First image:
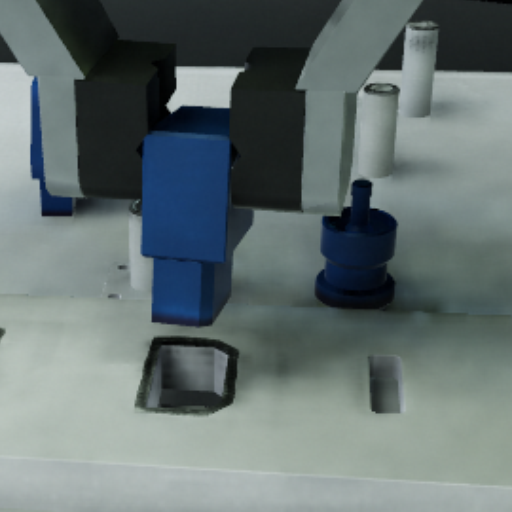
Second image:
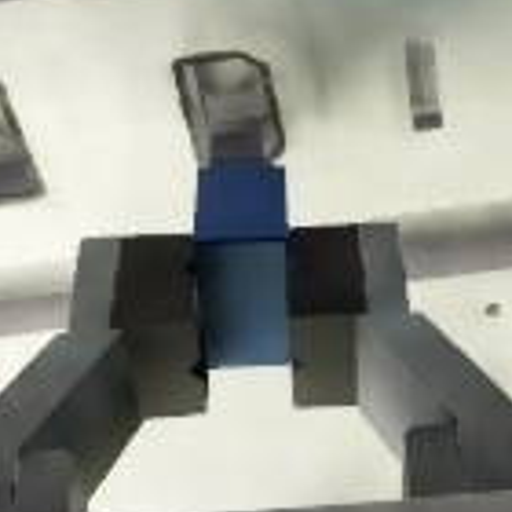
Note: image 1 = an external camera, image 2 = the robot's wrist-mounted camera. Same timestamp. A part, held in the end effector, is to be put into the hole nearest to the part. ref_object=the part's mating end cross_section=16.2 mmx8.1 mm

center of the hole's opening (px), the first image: [189, 374]
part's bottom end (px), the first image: [193, 307]
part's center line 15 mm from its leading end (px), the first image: [197, 203]
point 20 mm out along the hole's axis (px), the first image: [189, 252]
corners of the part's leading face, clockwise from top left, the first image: [178, 287], [232, 293], [209, 328], [151, 322]
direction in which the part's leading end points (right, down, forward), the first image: [-0.02, 0.93, 0.37]
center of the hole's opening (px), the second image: [232, 115]
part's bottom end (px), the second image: [246, 205]
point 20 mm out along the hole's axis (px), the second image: [231, 206]
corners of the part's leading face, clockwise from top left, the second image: [214, 158], [272, 156], [276, 249], [220, 252]
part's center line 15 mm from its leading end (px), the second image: [245, 268]
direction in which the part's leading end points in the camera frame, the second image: [-0.11, -0.54, 0.83]
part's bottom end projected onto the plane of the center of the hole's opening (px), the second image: [245, 142]
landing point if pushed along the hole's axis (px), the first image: [192, 393]

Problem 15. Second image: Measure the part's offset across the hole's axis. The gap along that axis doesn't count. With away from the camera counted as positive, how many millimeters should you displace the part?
-5.2 mm

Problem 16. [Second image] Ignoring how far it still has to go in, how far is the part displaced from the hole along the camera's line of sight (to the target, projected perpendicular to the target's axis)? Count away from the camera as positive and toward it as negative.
+5.2 mm

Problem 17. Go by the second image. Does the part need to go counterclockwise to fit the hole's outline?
Yes

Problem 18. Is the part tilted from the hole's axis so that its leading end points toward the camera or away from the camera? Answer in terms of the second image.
away

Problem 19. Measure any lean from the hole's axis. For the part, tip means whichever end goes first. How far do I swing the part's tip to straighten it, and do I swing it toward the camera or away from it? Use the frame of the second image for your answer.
9°, toward the camera

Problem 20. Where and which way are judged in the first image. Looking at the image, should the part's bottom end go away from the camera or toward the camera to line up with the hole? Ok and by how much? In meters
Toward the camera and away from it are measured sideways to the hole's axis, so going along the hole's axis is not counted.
away, 0.0056 m
